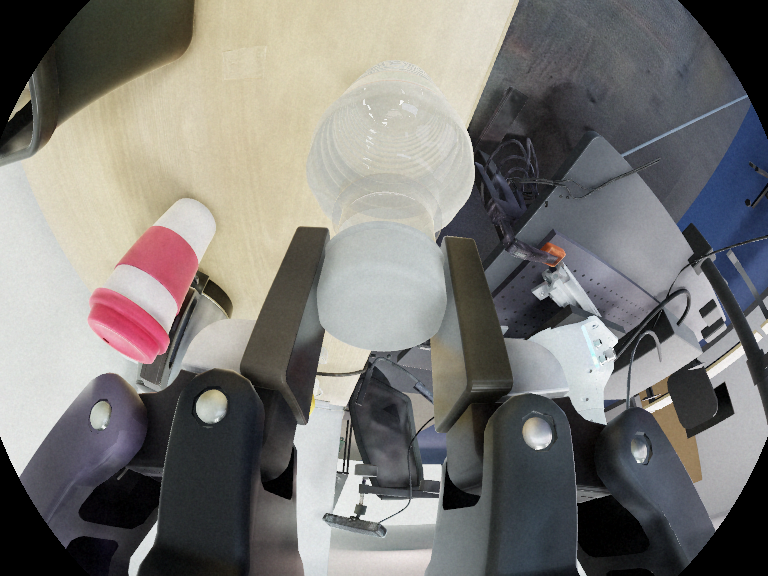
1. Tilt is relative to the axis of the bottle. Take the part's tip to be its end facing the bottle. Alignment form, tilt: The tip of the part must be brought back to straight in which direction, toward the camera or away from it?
The tip must be brought back 4° toward the camera.
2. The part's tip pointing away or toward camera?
away
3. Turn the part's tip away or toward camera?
toward
